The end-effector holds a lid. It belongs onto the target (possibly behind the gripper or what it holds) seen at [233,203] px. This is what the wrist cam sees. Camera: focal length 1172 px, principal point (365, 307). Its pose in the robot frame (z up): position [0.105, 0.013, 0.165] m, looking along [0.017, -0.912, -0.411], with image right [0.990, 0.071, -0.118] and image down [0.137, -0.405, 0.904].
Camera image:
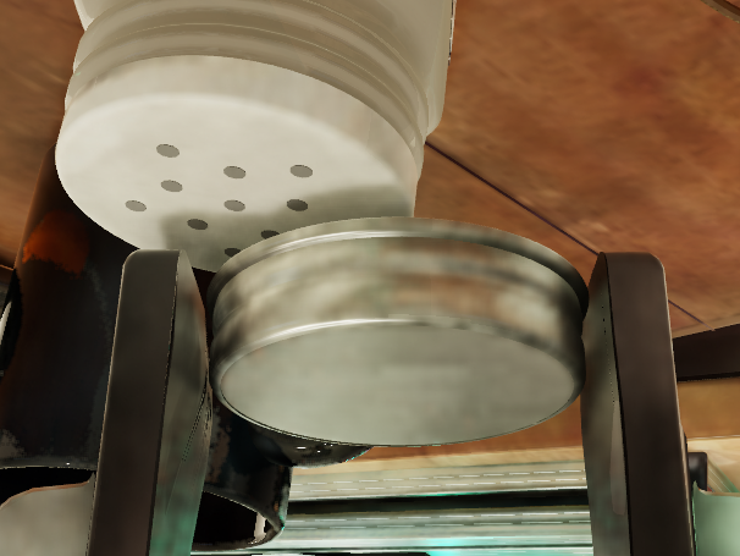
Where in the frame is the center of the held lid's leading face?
(396, 303)
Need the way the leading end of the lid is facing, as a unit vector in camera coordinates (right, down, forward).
[0.01, -0.91, 0.40]
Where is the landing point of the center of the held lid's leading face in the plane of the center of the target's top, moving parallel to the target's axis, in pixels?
(399, 280)
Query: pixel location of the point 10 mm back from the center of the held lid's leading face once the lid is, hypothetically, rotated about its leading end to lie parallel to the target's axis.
(387, 382)
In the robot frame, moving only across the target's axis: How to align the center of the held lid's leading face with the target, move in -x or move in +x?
-x
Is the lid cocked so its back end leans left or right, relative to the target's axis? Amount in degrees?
6° right
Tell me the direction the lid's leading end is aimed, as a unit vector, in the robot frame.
[-0.11, 0.00, -0.99]
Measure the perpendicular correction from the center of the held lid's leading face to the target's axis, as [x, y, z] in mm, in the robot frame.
[-19.5, 13.3, 0.0]
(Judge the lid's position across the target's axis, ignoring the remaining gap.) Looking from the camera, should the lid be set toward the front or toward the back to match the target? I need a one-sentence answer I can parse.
It should be set toward the front.
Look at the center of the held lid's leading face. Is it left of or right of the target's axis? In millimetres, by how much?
20 mm right
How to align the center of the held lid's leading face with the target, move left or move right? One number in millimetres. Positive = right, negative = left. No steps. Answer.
-20
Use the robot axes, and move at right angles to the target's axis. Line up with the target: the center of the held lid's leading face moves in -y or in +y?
+y
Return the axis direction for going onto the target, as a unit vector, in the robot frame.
[0.00, 0.00, -1.00]
